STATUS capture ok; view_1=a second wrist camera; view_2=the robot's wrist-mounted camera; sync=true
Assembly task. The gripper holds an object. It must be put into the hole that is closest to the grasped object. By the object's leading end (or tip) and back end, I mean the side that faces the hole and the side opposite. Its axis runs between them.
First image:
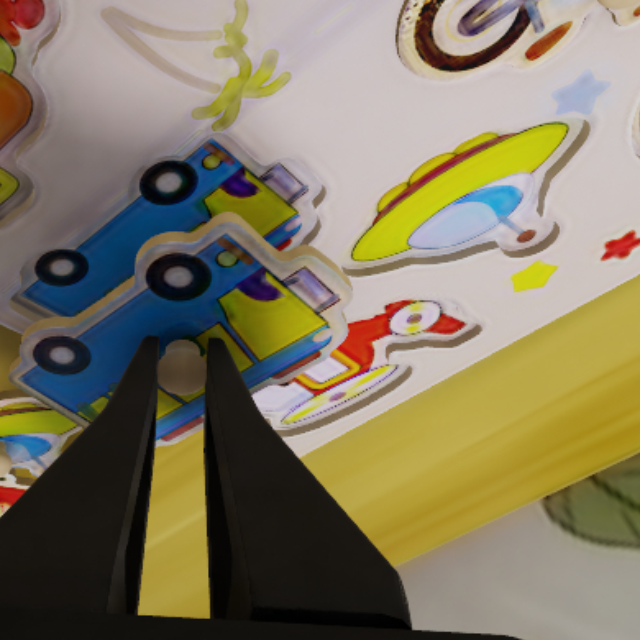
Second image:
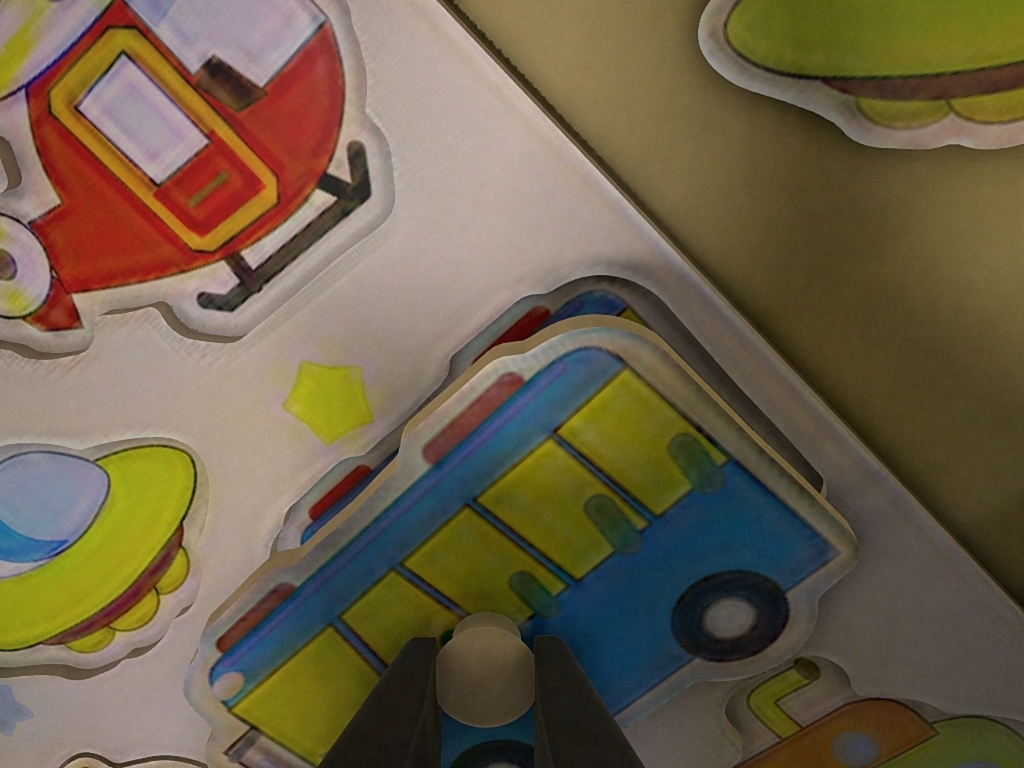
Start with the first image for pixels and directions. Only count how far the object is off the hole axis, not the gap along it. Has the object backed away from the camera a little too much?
Yes
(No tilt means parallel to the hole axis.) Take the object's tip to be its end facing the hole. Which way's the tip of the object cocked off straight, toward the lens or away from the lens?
Away
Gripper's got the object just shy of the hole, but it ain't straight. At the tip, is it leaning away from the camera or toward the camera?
Away
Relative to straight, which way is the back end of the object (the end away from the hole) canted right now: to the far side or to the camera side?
Camera side
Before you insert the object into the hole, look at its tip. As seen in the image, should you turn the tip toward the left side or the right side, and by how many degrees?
The left side, 9 degrees
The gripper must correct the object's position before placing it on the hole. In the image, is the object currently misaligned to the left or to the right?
To the left
